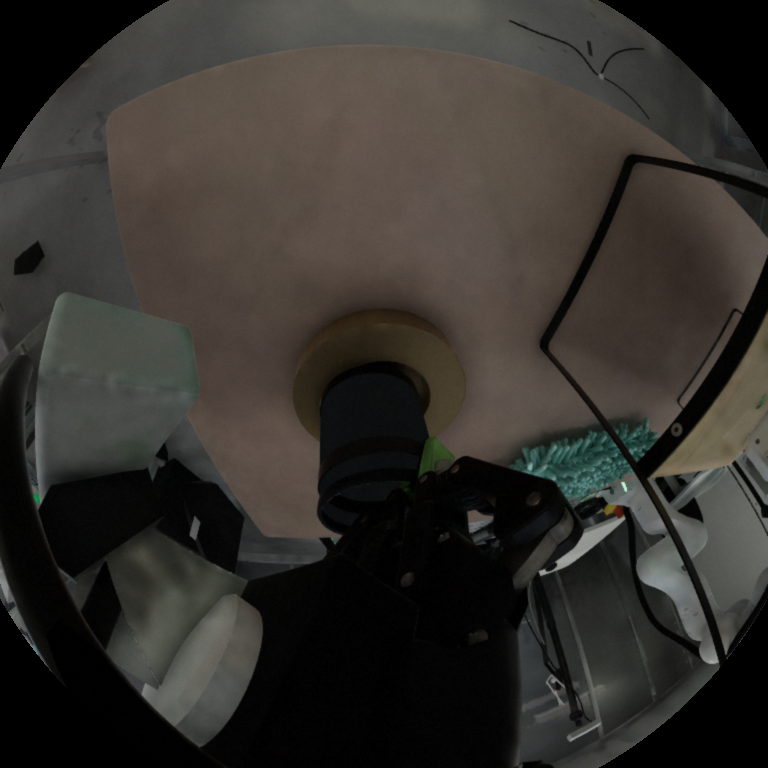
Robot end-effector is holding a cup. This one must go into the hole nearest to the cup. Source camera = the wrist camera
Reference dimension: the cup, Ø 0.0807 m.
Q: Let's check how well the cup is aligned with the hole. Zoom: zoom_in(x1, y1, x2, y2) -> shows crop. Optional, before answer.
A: zoom_in(260, 330, 480, 550)
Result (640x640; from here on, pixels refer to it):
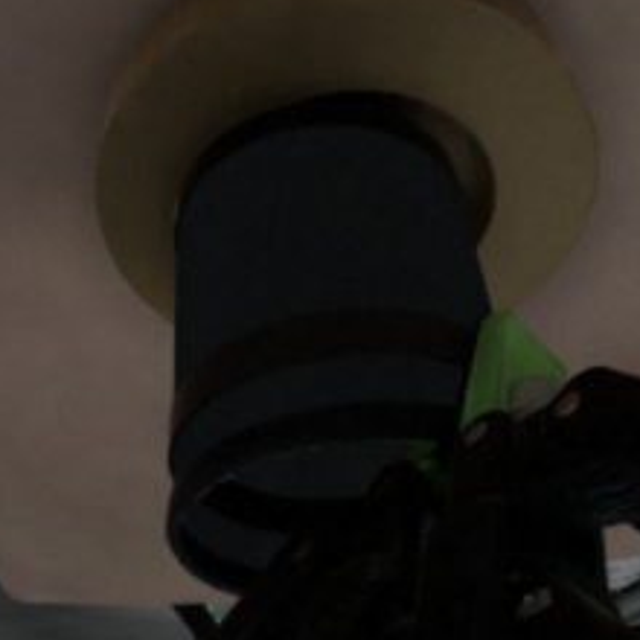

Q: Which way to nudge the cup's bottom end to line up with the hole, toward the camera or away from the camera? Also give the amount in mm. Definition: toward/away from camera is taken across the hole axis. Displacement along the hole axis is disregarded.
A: Away, 4 mm

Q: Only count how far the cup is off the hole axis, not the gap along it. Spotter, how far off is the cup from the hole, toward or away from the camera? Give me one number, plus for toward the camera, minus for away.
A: +4 mm

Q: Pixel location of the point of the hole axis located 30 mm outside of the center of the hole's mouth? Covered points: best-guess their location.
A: (362, 289)

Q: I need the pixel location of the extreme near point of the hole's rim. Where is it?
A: (340, 91)

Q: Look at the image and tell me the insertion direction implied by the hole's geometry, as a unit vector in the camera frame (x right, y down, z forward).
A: [-0.10, -0.62, 0.78]

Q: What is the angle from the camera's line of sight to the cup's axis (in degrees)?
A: 43°

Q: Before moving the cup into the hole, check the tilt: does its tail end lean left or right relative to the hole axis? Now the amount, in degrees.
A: Right, 1°

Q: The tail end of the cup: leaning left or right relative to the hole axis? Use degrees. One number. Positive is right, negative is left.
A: 1

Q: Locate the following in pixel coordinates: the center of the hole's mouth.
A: (352, 212)

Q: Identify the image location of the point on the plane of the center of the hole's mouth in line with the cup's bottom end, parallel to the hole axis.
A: (318, 206)

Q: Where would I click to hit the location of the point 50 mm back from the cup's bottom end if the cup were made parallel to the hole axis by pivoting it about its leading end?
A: (333, 357)

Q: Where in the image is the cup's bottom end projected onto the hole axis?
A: (353, 222)

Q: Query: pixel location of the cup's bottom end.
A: (319, 216)
